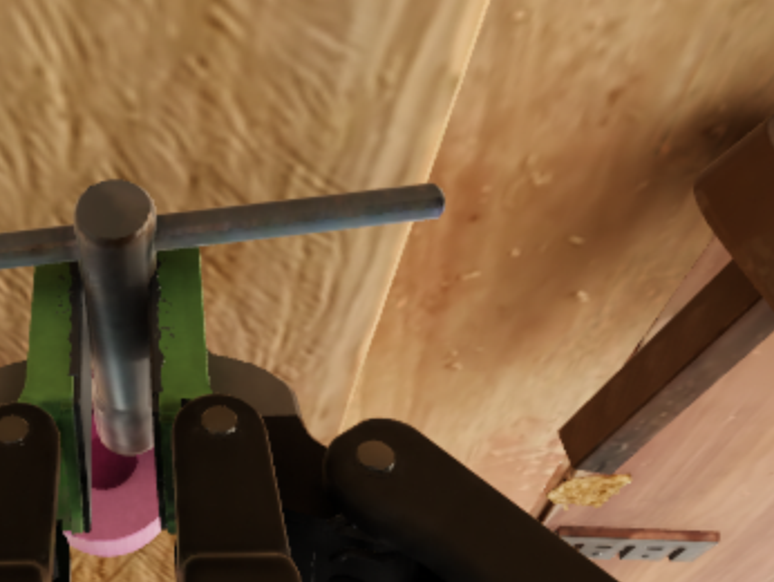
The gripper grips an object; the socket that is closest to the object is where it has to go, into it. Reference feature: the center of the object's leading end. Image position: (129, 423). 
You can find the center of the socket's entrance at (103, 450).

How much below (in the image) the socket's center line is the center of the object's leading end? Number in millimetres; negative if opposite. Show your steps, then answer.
Leading end at (129, 423), socket at (103, 450)
Gap along the axis ≈ 3.0 mm
Pushed straight in, it lands at (129, 426)
Its miss has a component of 24.0 px up in the image
Scale that way ≈ 4.9 px/mm
Offset = 24.0 / 4.9 = 4.9 mm
Answer: -4.9
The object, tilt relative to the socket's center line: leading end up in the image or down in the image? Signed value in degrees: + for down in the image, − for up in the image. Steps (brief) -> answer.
Leading end at (129, 423)
50 mm back along its center line: (120, 300)
If it were straight, that would be at (127, 357)
The difference has a component of 58.6 px up in the image
At about 5.79 px/mm, that's 58.6 / 5.79 = 10.1 mm
Its rear end leans asin(10.1 / 50) = 12° that way, so its leading end points down in the image
Answer: 12
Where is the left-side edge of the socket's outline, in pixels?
(67, 450)
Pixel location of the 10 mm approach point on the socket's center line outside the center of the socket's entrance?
(101, 441)
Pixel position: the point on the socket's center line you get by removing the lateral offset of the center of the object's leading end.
(103, 447)
